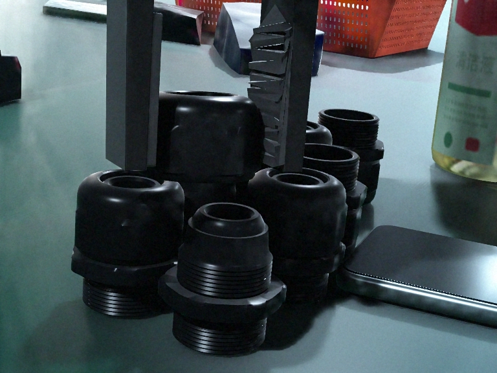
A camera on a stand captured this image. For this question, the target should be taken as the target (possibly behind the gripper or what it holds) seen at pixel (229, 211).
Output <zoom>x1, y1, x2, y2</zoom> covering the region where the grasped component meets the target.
<zoom>90, 80, 340, 330</zoom>
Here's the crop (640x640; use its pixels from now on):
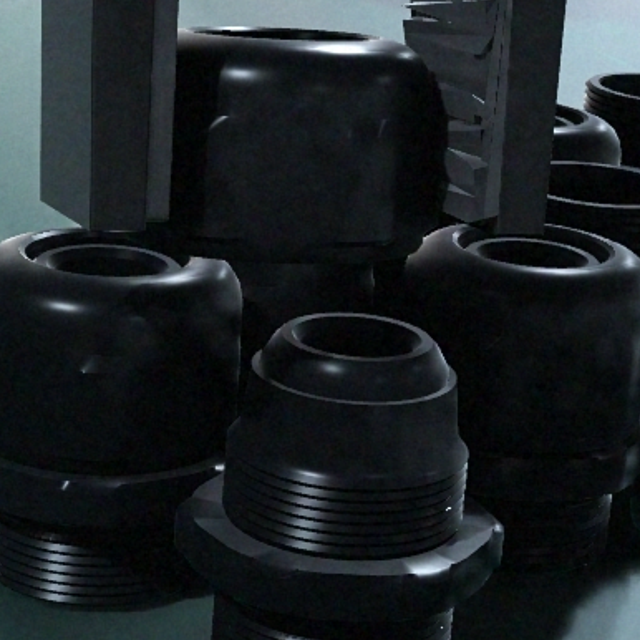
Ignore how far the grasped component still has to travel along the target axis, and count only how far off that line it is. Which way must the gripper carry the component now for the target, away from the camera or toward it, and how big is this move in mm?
Away from the camera, 3.6 mm.
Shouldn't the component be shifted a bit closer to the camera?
No
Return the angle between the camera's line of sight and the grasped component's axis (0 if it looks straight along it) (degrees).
81 deg
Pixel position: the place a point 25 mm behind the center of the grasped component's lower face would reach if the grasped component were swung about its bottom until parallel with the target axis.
(288, 49)
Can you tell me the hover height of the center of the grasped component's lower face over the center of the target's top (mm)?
13.1 mm
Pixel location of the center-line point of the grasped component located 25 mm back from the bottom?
(282, 45)
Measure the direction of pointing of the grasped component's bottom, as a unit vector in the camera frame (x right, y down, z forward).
[-0.05, 0.99, 0.16]
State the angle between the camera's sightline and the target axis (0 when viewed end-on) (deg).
72 deg
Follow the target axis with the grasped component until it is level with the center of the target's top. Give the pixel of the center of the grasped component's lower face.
(267, 337)
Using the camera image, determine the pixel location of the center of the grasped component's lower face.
(274, 240)
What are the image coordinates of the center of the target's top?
(356, 336)
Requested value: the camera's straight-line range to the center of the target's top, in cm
30.2 cm
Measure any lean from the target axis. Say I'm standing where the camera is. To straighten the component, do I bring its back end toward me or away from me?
Toward
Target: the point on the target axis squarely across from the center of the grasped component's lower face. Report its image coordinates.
(365, 240)
